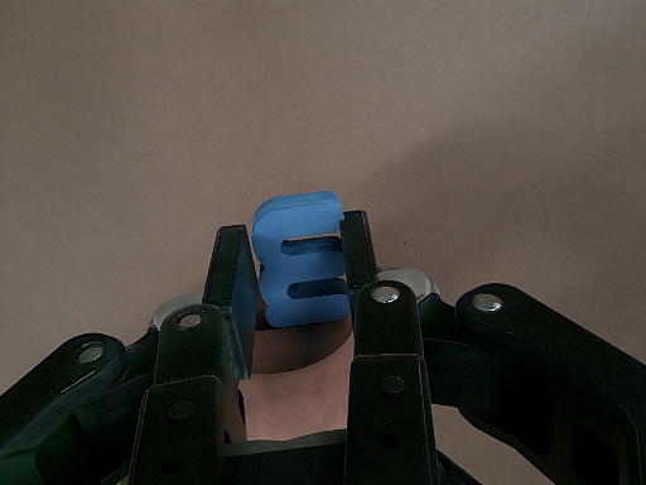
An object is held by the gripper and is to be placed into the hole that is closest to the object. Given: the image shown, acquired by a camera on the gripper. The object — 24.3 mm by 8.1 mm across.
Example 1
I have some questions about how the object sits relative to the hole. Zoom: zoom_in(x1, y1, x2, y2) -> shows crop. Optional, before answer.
zoom_in(160, 165, 480, 485)
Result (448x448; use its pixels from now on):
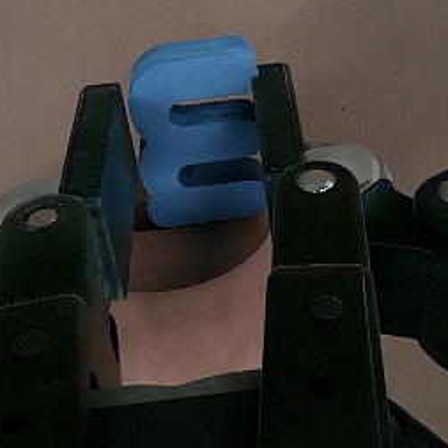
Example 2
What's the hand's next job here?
Shift the object 9 mm left and 2 mm away from the camera. Then slide it straight in.
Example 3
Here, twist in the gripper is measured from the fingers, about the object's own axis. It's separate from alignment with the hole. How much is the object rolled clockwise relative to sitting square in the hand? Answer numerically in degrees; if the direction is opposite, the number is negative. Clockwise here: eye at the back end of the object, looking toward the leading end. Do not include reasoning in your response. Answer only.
-1
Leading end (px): (209, 210)
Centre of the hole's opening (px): (165, 214)
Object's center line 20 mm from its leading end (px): (198, 127)
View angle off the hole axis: 53 degrees
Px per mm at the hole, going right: 4.9
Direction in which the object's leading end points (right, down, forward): [0.09, 0.86, 0.51]
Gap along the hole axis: 1 mm
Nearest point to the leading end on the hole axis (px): (164, 211)
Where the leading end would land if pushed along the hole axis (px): (209, 213)
